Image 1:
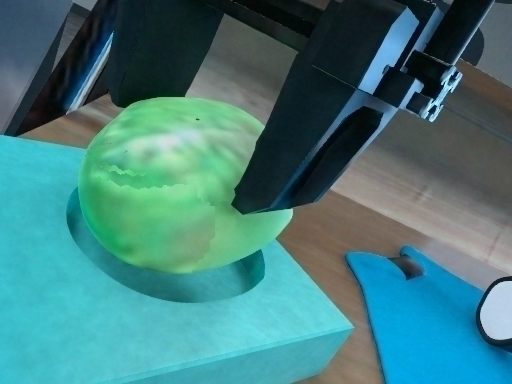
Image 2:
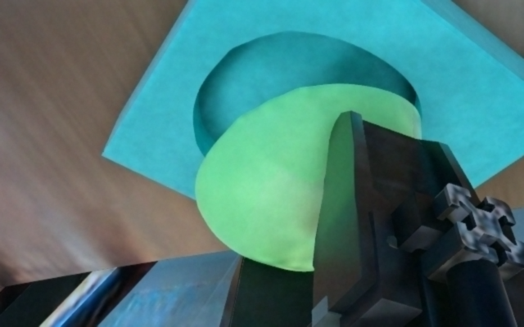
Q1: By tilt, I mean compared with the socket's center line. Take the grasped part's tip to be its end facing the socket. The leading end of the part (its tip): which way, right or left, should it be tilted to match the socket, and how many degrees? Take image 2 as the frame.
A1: Right, 20°

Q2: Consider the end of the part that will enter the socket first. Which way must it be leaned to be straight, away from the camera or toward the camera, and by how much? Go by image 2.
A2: Away from the camera, 11°

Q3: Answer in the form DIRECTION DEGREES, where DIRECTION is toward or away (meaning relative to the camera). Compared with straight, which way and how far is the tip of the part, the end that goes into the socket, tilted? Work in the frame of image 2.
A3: toward 11

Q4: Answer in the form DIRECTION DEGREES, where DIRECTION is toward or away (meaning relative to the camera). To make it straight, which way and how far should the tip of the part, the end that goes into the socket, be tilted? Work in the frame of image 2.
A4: away 11

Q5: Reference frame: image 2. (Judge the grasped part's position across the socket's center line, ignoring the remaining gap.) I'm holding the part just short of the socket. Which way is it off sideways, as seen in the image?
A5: Right.

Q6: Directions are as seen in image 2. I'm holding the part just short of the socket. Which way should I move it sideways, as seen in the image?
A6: Left.
